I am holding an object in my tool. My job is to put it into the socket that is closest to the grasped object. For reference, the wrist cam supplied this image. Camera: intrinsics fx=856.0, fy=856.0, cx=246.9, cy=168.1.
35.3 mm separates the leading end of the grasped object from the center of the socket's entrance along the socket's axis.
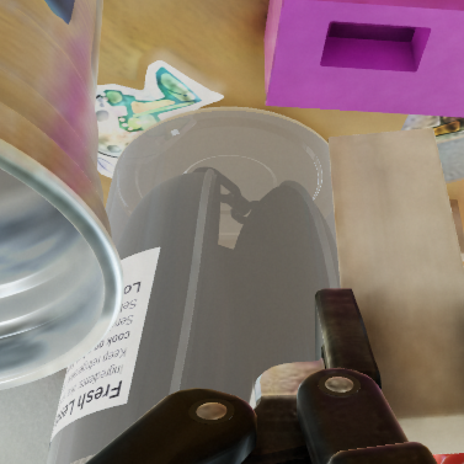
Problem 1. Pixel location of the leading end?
[380, 153]
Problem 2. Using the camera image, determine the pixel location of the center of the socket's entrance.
[374, 47]
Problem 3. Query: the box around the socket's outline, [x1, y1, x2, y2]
[319, 21, 431, 72]
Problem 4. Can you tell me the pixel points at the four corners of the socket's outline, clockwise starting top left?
[329, 21], [431, 27], [416, 72], [319, 66]
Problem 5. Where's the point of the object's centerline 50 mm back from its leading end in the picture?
[405, 321]
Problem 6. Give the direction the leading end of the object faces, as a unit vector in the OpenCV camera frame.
[0.01, -0.70, 0.71]
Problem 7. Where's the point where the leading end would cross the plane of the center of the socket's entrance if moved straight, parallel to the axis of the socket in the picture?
[367, 52]
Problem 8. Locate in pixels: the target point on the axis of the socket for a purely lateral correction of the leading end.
[388, 147]
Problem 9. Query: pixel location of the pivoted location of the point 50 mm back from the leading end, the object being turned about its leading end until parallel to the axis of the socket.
[404, 336]
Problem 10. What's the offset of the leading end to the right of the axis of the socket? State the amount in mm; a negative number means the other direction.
-2.0
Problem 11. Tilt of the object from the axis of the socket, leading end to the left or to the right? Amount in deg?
left, 1°
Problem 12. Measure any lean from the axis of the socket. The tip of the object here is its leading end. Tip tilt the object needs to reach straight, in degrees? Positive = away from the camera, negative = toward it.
-7°
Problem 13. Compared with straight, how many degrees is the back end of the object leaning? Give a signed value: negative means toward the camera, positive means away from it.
-7°
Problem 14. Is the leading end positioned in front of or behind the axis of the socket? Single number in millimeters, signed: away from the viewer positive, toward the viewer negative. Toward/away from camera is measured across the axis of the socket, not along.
+1.6
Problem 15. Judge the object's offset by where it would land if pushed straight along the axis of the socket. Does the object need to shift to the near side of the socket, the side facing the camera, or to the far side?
near
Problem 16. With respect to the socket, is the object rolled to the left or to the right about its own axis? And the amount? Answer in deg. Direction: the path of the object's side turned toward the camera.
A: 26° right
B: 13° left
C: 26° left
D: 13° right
B
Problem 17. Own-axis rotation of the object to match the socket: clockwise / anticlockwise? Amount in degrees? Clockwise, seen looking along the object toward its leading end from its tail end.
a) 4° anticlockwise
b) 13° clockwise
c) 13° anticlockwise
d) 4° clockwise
b
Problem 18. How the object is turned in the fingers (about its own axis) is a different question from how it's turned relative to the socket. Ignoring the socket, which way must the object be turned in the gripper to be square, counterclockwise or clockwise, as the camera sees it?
It must be turned clockwise in the gripper.
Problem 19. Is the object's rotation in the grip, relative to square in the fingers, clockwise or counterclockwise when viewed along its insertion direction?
Counterclockwise
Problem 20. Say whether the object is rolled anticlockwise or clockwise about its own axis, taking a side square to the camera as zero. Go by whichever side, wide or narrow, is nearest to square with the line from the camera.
clockwise
